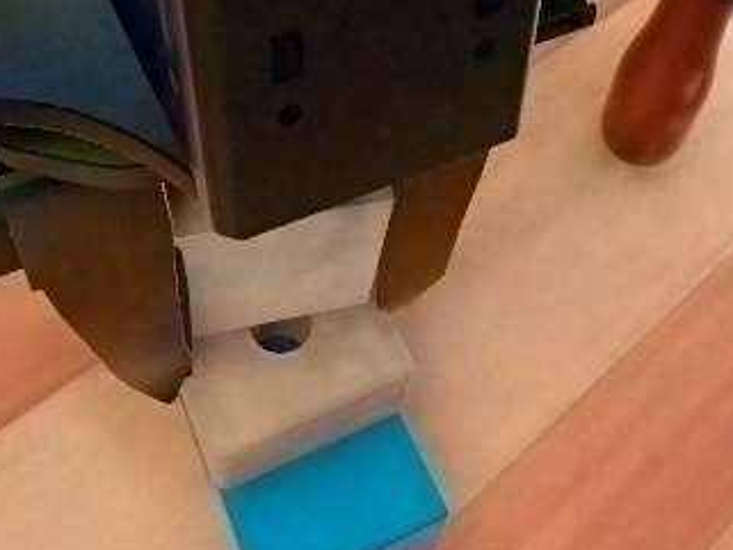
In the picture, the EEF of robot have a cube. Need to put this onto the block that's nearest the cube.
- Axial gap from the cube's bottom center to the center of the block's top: 5.8 mm

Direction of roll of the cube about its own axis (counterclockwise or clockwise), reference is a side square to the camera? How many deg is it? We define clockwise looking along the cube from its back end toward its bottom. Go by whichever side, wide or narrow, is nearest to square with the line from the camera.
13° counterclockwise
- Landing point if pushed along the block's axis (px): (245, 252)
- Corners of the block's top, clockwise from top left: (144, 271), (330, 202), (420, 368), (214, 459)
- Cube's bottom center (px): (245, 231)
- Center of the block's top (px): (278, 318)

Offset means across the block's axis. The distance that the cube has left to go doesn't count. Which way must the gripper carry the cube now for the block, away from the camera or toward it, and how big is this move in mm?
Toward the camera, 10.8 mm.

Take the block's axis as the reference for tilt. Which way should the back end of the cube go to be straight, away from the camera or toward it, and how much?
Away from the camera, 4 degrees.

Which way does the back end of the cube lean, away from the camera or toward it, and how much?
Toward the camera, 4 degrees.
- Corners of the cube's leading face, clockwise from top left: (132, 165), (319, 134), (368, 302), (157, 345)

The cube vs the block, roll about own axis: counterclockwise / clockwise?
Clockwise

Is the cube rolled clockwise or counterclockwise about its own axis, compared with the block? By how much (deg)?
11° clockwise
